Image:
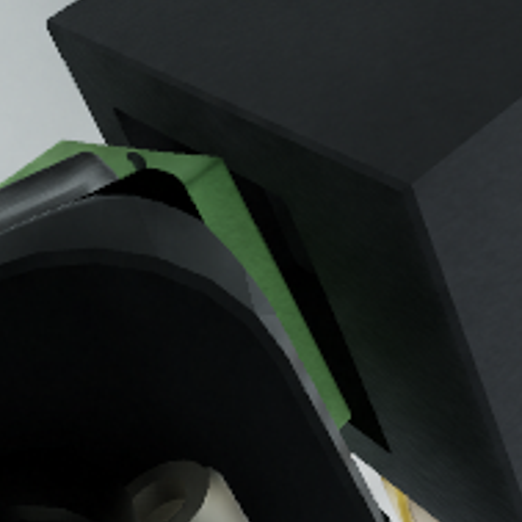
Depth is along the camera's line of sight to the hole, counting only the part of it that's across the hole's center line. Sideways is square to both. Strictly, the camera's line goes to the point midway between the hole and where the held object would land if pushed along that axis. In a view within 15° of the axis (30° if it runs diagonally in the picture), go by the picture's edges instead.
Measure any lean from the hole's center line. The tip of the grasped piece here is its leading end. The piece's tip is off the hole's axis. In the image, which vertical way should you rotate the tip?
Down

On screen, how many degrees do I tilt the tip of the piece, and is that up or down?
3°, down

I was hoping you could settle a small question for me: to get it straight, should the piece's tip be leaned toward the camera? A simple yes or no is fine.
Yes

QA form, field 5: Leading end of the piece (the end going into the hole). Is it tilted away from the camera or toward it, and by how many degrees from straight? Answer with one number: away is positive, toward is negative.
8°

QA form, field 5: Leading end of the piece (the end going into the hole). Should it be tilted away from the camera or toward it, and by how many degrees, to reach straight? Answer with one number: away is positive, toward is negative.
-8°

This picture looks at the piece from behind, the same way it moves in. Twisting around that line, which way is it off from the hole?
Counterclockwise.

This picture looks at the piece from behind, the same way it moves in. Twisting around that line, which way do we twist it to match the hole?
Clockwise.

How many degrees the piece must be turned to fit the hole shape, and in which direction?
10° clockwise

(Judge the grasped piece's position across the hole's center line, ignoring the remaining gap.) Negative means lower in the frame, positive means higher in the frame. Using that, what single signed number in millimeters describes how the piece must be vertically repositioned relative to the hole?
-3.6 mm
